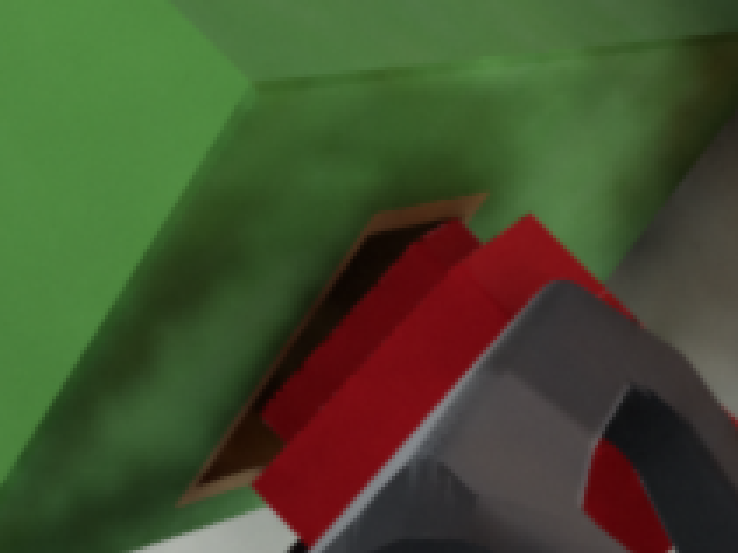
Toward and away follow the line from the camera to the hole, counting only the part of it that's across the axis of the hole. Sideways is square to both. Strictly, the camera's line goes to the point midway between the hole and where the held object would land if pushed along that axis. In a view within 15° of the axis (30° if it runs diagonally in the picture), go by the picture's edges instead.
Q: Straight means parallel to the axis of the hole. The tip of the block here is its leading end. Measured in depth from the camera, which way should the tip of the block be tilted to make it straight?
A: Away from the camera

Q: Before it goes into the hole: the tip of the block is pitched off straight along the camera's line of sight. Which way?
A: Toward the lens

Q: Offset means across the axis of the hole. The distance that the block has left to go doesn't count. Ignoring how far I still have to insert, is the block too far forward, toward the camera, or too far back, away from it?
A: It's too far forward.

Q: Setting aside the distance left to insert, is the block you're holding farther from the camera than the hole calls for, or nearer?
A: Nearer

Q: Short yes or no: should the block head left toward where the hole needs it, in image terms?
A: Yes

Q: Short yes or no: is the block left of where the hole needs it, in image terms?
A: No
